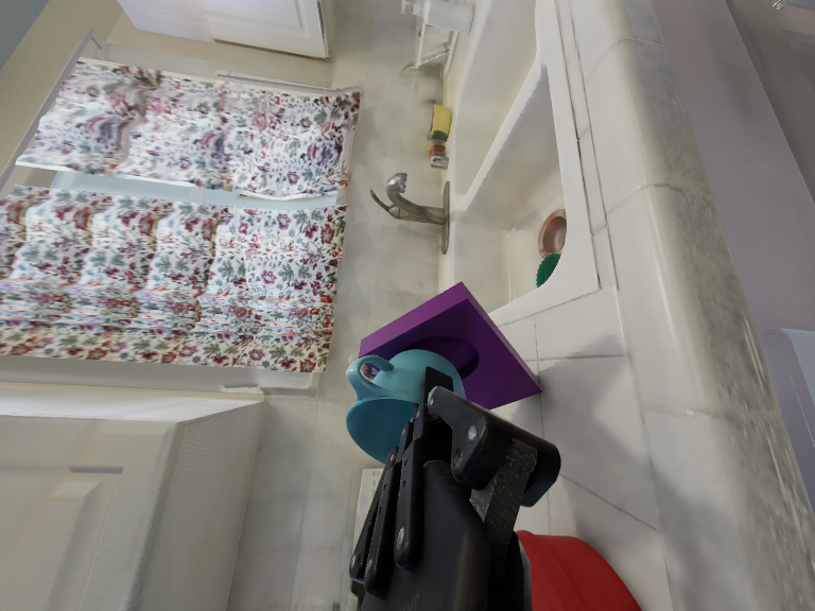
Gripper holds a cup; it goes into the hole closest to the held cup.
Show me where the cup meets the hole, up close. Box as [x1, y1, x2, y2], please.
[310, 250, 520, 460]
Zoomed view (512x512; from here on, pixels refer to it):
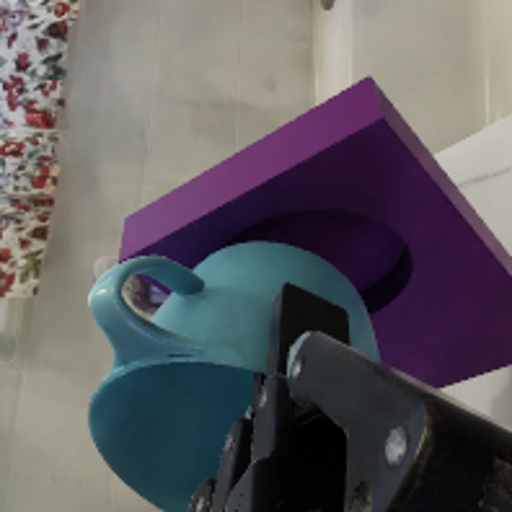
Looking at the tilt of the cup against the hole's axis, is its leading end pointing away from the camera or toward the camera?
Away
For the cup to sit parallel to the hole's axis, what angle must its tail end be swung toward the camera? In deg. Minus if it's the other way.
-9
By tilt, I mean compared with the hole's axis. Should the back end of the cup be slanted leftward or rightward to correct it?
It should be slanted rightward.
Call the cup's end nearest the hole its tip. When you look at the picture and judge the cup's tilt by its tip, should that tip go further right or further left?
The tip should go further left.
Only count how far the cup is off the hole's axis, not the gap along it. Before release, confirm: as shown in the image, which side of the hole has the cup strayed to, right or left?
Left
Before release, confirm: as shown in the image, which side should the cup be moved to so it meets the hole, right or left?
Right
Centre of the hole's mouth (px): (312, 275)
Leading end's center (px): (278, 301)
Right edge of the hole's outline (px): (413, 266)
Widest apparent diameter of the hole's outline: 201 px
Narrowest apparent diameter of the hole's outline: 120 px
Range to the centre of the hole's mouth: 25.2 cm
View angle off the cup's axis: 49 degrees
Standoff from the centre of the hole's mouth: 11.5 mm
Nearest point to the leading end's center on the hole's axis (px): (315, 300)
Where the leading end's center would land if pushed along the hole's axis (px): (276, 277)
